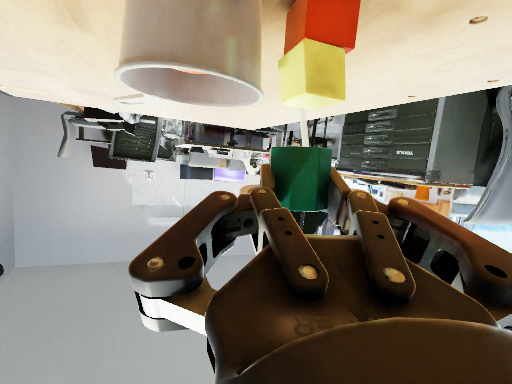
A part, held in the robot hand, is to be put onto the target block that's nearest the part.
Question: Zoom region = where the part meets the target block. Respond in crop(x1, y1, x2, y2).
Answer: crop(180, 20, 390, 230)
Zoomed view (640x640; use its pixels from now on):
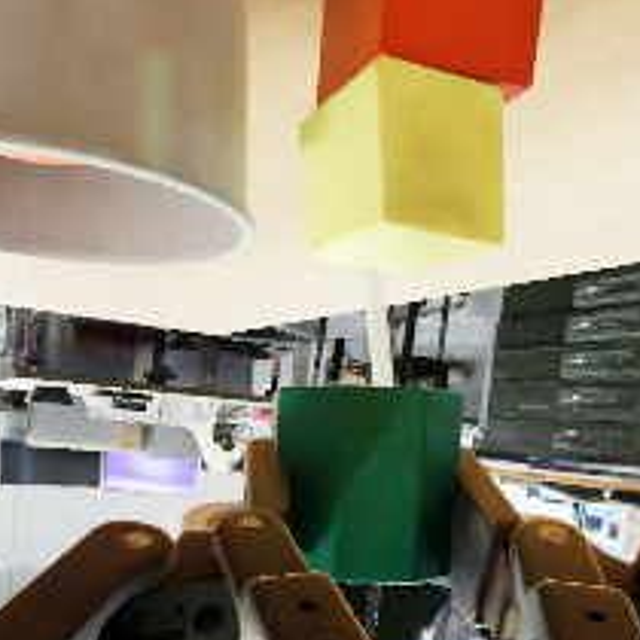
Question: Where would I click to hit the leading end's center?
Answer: [364, 392]
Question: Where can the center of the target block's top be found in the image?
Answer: [399, 254]
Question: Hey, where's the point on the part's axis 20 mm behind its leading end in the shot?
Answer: [360, 487]
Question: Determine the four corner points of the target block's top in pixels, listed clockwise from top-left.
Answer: [305, 258], [384, 225], [507, 249], [411, 276]
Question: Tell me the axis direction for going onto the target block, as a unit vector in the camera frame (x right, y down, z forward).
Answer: [0.08, -0.99, -0.13]
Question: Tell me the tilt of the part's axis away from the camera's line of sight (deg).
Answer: 86
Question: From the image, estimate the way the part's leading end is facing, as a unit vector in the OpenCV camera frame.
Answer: [0.03, -0.99, -0.10]
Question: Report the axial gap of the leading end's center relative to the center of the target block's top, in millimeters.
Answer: 29.5
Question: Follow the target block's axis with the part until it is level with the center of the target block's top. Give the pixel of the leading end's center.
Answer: [380, 246]
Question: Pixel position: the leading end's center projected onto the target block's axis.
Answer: [384, 395]
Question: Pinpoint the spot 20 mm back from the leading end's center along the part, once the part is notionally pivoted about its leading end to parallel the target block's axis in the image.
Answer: [354, 486]
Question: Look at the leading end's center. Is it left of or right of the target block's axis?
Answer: left
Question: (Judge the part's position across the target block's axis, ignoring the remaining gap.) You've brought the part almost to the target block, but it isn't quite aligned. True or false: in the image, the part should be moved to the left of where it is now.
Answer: False
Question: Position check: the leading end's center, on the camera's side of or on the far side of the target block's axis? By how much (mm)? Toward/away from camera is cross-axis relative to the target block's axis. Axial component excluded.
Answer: Can't tell exactly from this view: probably between 13.0 mm to the camera's side and 2.0 mm to the camera's side. I'd look again from closer, or from another side.
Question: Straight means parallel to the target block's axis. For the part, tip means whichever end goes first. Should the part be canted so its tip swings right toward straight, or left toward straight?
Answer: Right
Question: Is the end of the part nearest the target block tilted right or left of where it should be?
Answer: left
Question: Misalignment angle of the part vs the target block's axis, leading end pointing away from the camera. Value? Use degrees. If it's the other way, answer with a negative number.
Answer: 1
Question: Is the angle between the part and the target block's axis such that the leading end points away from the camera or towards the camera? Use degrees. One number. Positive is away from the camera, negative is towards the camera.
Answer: 1
